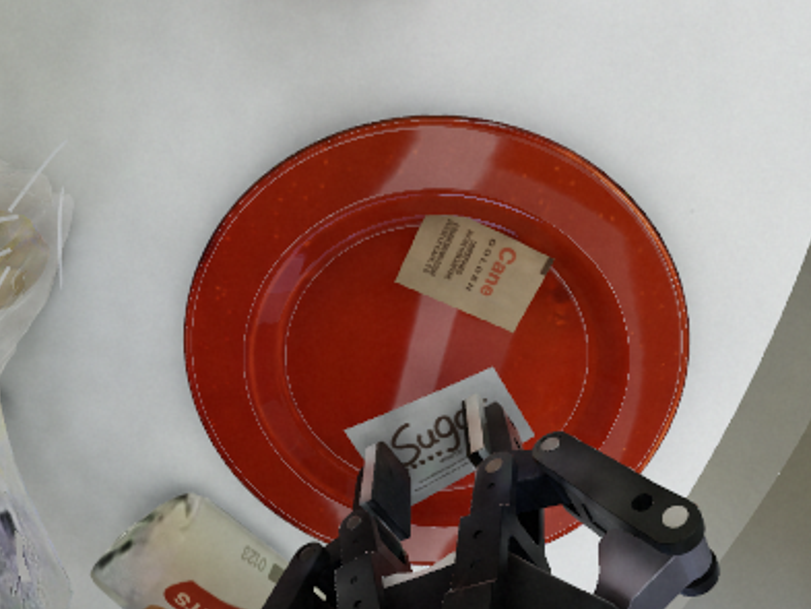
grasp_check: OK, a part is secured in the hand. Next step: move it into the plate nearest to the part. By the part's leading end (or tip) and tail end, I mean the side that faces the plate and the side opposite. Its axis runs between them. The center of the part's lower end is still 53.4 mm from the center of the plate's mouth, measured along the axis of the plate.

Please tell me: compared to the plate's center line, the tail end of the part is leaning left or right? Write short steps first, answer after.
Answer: Leading end at [439, 439]
10 mm back along its center line: [438, 452]
If it were straight, that would be at [440, 455]
The difference has a component of 2.2 px left
At about 2.72 px/mm, that's 2.2 / 2.72 = 0.8 mm
Its tail end leans asin(0.8 / 10) = 5° that way, so its leading end points right
Answer: Left

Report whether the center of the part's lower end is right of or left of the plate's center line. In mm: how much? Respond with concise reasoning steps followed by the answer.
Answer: Leading end at [439, 439], plate at [425, 392]
Gap along the axis ≈ 53.4 mm
Pushed straight in, it lands at [438, 371]
Its miss has a component of 12.3 px right
Scale that way ≈ 2.09 px/mm
Offset = 12.3 / 2.09 = 5.9 mm
Answer: Right, 5.9 mm

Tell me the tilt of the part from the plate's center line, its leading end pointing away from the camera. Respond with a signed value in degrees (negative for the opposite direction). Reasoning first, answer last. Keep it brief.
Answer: If it were straight, the part would be seen about 37° from end-on
It's seen about 29° from end-on
Its tail end leans 37 - 29 = 8° toward the camera, so its leading end points away from the camera
Answer: 8

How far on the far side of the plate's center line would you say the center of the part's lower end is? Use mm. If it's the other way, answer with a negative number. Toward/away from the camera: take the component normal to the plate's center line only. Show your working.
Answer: Leading end at [439, 439], plate at [425, 392]
Gap along the axis ≈ 53.4 mm
Pushed straight in, it lands at [438, 371]
Its miss has a component of 21.0 px toward the camera
Scale that way ≈ 1.79 px/mm
Offset = 21.0 / 1.79 = 11.7 mm
Answer: -11.7
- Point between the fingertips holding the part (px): [433, 434]
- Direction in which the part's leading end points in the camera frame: [0.03, -0.23, 0.97]
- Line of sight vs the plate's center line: 32°
